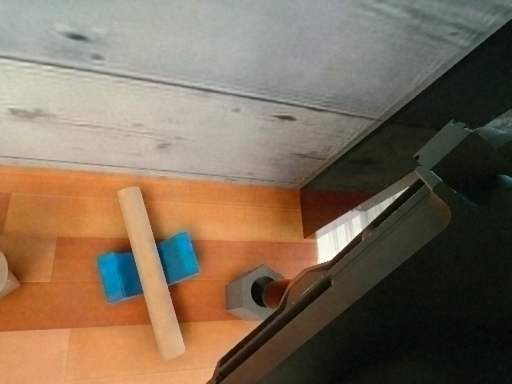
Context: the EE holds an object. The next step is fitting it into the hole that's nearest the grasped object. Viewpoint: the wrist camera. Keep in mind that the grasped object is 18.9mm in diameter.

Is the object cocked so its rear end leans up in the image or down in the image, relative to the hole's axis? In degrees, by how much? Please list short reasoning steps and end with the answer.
Leading end at (274, 296)
10 mm back along its center line: (279, 295)
If it were straight, that would be at (280, 294)
The difference has a component of 0.5 px down in the image
At about 1.68 px/mm, that's 0.5 / 1.68 = 0.3 mm
Its rear end leans asin(0.3 / 10) = 2° that way, so its leading end points up in the image
Final answer: down, 2 degrees
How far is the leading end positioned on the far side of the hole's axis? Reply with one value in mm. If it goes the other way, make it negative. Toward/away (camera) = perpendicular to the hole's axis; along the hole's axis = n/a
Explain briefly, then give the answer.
Leading end at (274, 296), hole at (265, 291)
Gap along the axis ≈ 3.4 mm
Pushed straight in, it lands at (272, 296)
Its miss has a component of 5.8 px away from the camera
Scale that way ≈ 1.43 px/mm
Offset = 5.8 / 1.43 = 4.1 mm
Final answer: 4.1
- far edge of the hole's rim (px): (278, 288)
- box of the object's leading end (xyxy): [261, 282, 286, 310]
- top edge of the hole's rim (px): (262, 276)
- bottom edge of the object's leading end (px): (277, 309)
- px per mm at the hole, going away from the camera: 1.4
